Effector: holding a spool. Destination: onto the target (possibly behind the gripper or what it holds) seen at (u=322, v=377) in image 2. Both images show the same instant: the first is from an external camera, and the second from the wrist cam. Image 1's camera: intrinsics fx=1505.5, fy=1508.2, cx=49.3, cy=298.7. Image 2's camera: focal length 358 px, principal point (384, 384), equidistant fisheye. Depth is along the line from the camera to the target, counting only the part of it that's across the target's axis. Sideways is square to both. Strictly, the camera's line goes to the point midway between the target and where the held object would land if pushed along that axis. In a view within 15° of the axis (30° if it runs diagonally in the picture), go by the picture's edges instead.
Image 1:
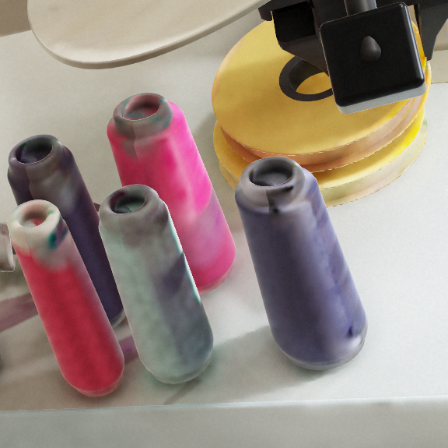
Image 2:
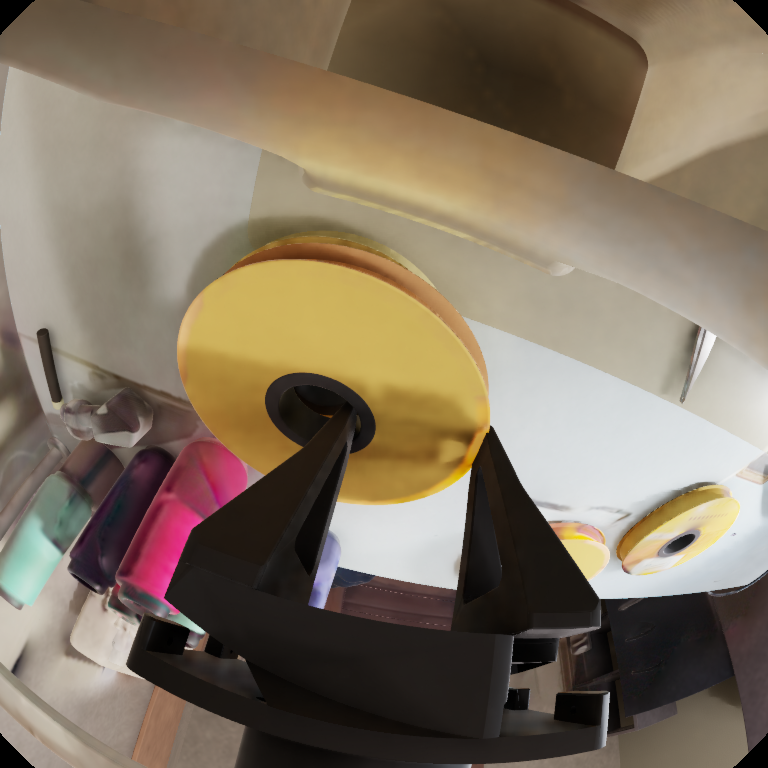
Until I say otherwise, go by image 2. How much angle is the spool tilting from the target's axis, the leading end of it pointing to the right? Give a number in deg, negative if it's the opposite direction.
1.3
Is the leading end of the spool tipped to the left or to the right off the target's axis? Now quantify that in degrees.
Right, 1.3 degrees
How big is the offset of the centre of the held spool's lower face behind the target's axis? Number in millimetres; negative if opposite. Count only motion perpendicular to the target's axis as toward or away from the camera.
-6
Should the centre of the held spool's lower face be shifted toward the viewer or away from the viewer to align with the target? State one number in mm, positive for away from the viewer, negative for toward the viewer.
6
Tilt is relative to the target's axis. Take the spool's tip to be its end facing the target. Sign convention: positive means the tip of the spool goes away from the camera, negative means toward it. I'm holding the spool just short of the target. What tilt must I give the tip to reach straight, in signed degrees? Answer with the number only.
8.4
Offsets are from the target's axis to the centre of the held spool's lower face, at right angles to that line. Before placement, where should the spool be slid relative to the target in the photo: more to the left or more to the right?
It should be slid more to the left.
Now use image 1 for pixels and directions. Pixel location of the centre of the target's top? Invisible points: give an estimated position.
(315, 118)
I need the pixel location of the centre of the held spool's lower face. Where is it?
(322, 92)
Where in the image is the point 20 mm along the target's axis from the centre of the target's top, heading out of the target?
(309, 90)
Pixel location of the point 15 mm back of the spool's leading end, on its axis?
(316, 74)
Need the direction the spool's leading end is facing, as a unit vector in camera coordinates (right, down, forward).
[0.36, 0.59, 0.72]
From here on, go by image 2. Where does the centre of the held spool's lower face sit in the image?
(330, 390)
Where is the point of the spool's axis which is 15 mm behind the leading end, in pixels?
(319, 418)
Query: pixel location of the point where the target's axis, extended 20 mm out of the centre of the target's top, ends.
(310, 405)
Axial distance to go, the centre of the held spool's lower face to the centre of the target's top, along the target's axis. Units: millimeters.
14 mm
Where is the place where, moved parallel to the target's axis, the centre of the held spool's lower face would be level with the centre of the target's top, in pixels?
(337, 372)
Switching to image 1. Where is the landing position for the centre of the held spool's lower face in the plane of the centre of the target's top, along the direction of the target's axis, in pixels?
(326, 112)
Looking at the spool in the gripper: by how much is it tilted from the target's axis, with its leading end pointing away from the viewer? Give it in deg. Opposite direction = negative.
7.5
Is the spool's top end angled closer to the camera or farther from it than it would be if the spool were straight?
It's angled closer to the camera.
